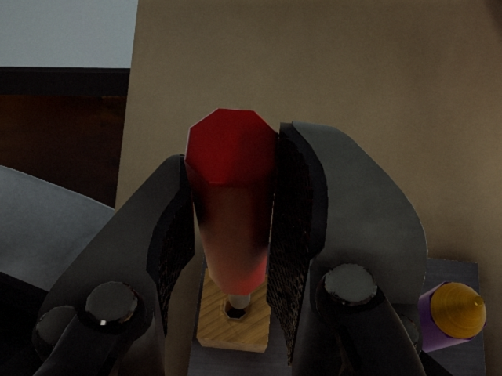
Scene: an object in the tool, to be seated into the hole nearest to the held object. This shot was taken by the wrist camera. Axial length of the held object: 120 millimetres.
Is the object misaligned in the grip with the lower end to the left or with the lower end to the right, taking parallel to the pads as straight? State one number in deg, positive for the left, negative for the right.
-1
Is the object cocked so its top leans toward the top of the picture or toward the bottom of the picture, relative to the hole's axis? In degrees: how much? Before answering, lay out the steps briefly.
Lower end at (239, 298)
50 mm back along its center line: (237, 259)
If it were straight, that would be at (239, 269)
The difference has a component of 10.1 px toward the top of the picture
At about 3.12 px/mm, that's 10.1 / 3.12 = 3.2 mm
Its top leans asin(3.2 / 50) = 4° that way, so its lower end points toward the bottom of the picture
So: 4° up
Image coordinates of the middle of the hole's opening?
(235, 305)
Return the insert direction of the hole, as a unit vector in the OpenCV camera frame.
[-0.02, 0.38, 0.92]
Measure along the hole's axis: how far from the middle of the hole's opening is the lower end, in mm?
Hard to tell from nearly end-on: about 3 to 27 mm. A side view would help.
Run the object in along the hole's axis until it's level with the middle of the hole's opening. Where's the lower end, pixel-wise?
(239, 305)
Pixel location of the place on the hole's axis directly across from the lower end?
(235, 299)
